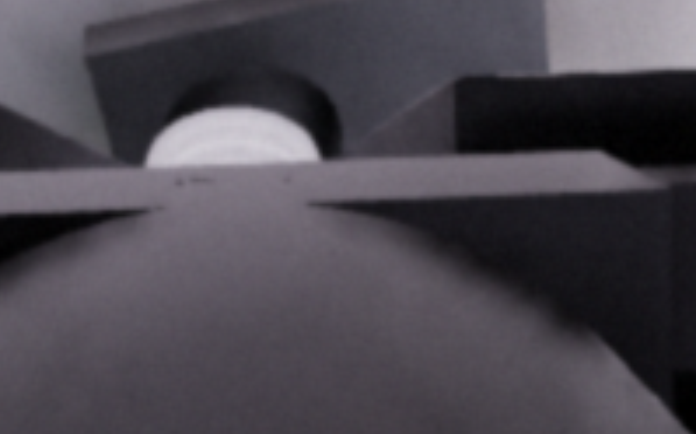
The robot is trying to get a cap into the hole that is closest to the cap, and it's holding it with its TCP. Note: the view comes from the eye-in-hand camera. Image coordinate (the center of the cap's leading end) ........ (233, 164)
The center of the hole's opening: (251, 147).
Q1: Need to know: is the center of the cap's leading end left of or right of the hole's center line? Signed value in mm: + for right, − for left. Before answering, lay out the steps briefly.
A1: Leading end at (233, 164), hole at (251, 147)
Gap along the axis ≈ 4.7 mm
Pushed straight in, it lands at (231, 149)
Its miss has a component of 20.4 px left
Scale that way ≈ 5.75 px/mm
Offset = 20.4 / 5.75 = 3.5 mm
=> -3.5
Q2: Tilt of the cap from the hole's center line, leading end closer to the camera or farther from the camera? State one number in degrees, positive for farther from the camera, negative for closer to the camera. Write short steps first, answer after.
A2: Leading end at (233, 164)
10 mm back along its center line: (233, 213)
If it were straight, that would be at (238, 201)
The difference has a component of 12.3 px farther from the camera
At about 5.05 px/mm, that's 12.3 / 5.05 = 2.4 mm
Its rear end leans asin(2.4 / 10) = 14° that way, so its leading end points closer to the camera
=> -14
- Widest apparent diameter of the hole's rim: 185 px
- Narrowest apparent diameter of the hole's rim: 154 px
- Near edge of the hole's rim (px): (238, 67)
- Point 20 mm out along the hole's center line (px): (264, 220)
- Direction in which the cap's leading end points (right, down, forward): [-0.04, -0.63, 0.77]
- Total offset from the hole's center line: 3.6 mm
